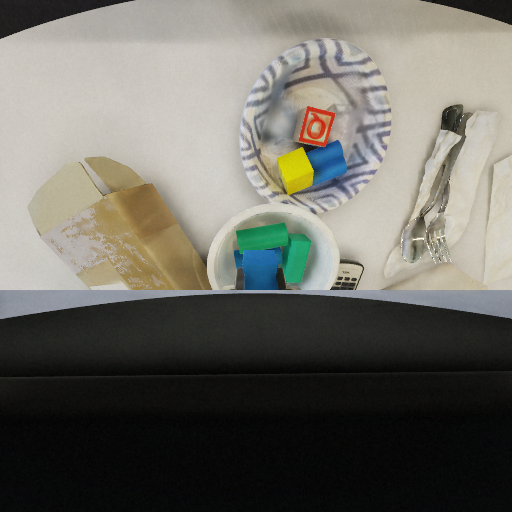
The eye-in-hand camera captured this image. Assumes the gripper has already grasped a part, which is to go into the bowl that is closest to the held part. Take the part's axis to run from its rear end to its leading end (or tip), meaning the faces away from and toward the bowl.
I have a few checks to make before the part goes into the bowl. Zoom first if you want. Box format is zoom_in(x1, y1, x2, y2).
zoom_in(70, 120, 370, 420)
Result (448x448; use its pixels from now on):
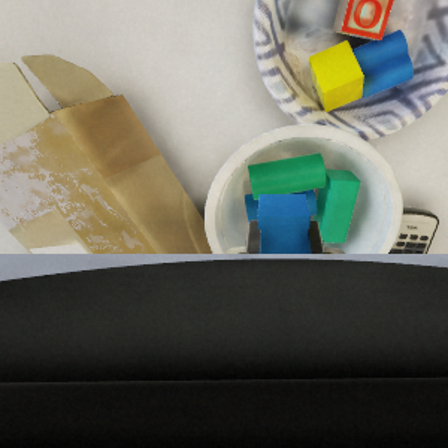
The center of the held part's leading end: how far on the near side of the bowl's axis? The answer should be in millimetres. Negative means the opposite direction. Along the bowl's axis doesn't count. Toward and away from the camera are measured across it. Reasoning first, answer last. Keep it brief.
Leading end at [281, 232], bowl at [303, 223]
Gap along the axis ≈ 30.0 mm
Pushed straight in, it lands at [280, 211]
Its miss has a component of 15.1 px to the near side
Scale that way ≈ 1.11 px/mm
Offset = 15.1 / 1.11 = 13.6 mm
Answer: 13.6
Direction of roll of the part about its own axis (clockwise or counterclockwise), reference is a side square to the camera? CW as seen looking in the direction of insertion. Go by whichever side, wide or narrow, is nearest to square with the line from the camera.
Clockwise
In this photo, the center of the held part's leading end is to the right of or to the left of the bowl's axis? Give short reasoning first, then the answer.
Leading end at [281, 232], bowl at [303, 223]
Gap along the axis ≈ 30.0 mm
Pushed straight in, it lands at [280, 211]
Its miss has a component of 21.3 px left
Scale that way ≈ 1.28 px/mm
Offset = 21.3 / 1.28 = 16.6 mm
Answer: Left
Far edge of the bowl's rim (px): [312, 290]
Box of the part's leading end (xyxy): [259, 193, 305, 267]
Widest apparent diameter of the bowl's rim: 177 px
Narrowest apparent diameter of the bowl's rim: 152 px
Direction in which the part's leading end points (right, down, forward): [-0.02, -0.46, 0.89]
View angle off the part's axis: 33°
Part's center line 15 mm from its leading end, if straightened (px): [283, 245]
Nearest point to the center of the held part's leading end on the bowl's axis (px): [308, 245]
